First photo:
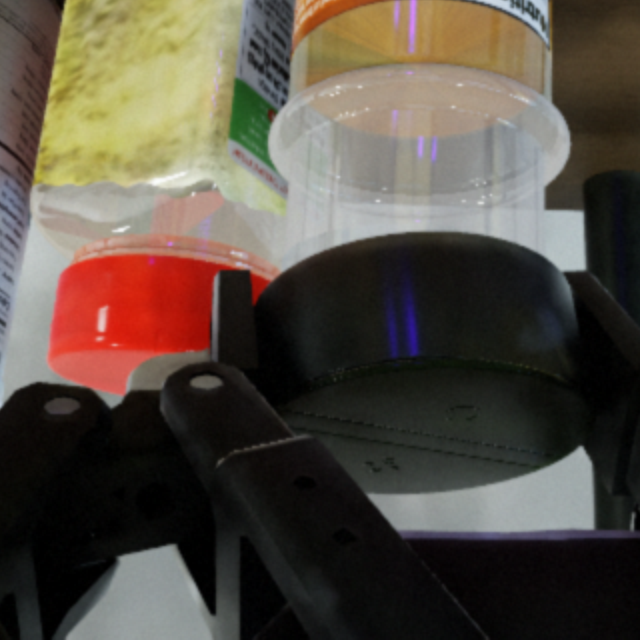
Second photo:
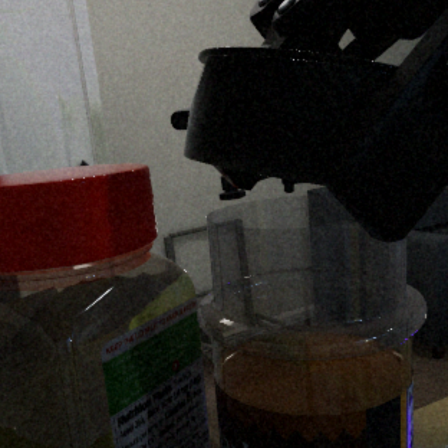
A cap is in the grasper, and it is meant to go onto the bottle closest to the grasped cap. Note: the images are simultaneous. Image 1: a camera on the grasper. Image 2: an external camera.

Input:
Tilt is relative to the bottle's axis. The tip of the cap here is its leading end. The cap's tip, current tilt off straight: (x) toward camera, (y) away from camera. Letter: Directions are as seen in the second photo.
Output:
x
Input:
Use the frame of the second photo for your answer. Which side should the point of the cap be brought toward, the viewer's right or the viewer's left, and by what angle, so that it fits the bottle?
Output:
The viewer's right, 13°
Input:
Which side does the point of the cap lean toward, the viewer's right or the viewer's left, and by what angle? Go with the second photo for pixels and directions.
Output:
The viewer's left, 13°
